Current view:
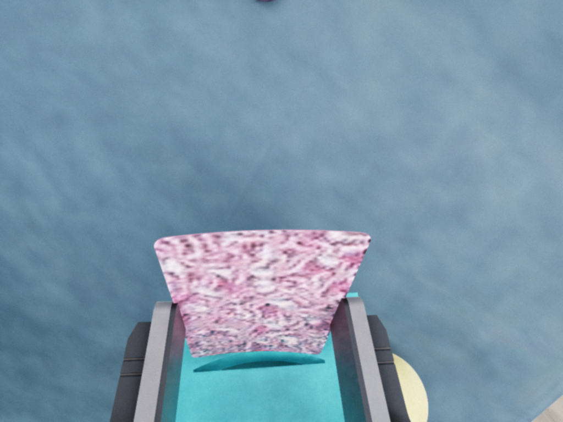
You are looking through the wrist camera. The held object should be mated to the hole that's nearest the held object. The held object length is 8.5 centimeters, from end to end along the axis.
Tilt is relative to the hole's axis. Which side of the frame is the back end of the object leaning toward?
Right

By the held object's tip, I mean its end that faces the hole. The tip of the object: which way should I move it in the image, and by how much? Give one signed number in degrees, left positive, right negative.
-6°
